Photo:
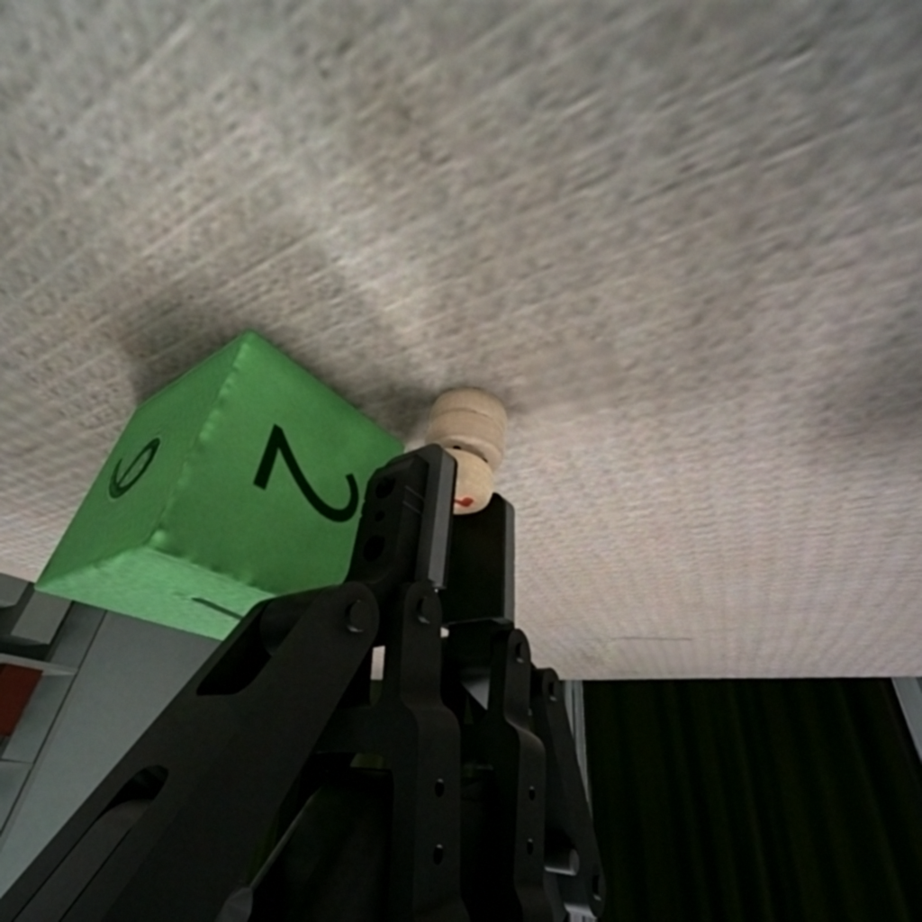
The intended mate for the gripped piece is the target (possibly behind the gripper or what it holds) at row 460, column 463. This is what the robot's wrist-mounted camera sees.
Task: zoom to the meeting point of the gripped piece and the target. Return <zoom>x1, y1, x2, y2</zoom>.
<zoom>370, 360, 530, 520</zoom>
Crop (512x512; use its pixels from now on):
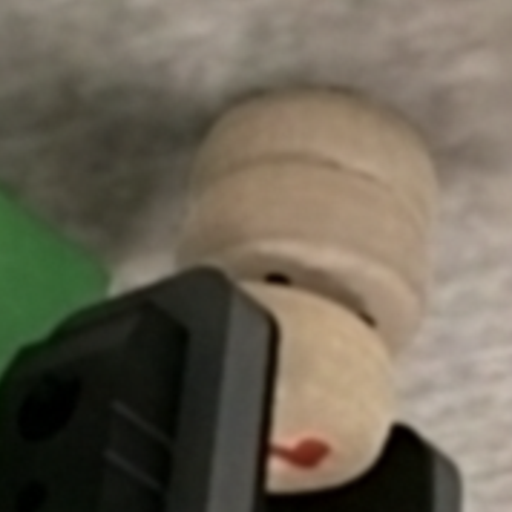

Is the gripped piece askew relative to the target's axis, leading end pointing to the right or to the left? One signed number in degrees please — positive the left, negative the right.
-3

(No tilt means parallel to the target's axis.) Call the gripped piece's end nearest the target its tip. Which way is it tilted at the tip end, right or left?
right

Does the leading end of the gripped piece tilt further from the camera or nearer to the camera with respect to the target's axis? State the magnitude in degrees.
3° nearer

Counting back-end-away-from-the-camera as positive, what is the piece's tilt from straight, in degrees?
3 degrees
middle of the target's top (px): (298, 320)
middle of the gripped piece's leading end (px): (266, 343)
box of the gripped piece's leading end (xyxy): [141, 274, 391, 404]
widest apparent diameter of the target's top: 248 px
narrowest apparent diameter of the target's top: 134 px
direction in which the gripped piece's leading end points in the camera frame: [0.13, -0.85, 0.50]
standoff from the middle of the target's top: 3 mm
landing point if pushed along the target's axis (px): (269, 317)
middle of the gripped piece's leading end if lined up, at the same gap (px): (295, 346)
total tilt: 4°
